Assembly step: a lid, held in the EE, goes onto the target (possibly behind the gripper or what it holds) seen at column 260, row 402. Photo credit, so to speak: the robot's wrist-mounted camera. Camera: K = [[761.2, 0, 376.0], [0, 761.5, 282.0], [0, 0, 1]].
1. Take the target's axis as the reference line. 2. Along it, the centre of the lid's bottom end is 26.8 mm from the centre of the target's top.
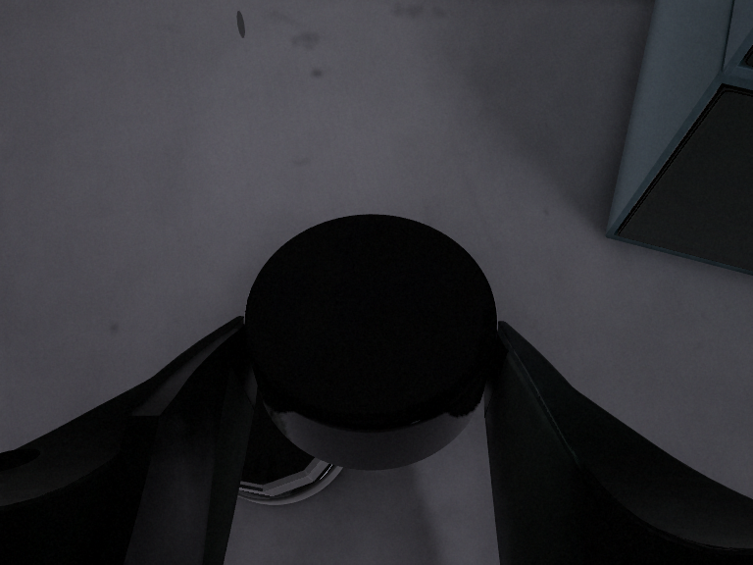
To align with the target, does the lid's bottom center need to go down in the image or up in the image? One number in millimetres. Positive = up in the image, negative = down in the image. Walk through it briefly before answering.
Bottom at [371, 359], target at [260, 402]
Gap along the axis ≈ 26.8 mm
Pushed straight on, it lands at [373, 386]
Its miss has a component of 15.6 px up in the image
Scale that way ≈ 4.32 px/mm
Offset = 15.6 / 4.32 = 3.6 mm
Answer: -3.6
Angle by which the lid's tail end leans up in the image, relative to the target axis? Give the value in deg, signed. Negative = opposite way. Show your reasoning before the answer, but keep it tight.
Bottom at [371, 359]
10 mm back along its center line: [371, 333]
If it were straight, that would be at [370, 346]
The difference has a component of 13.1 px up in the image
At about 5.22 px/mm, that's 13.1 / 5.22 = 2.5 mm
Its tail end leans asin(2.5 / 10) = 14° that way, so its bottom points down in the image
Answer: 14
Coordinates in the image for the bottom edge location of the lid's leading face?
[371, 470]
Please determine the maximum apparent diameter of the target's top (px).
174 px
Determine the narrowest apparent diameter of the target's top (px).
163 px
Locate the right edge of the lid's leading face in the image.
[486, 359]
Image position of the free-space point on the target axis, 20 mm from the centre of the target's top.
[245, 384]
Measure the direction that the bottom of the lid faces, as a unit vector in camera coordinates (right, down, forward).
[0.00, 0.56, 0.83]
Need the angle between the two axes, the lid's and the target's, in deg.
15°
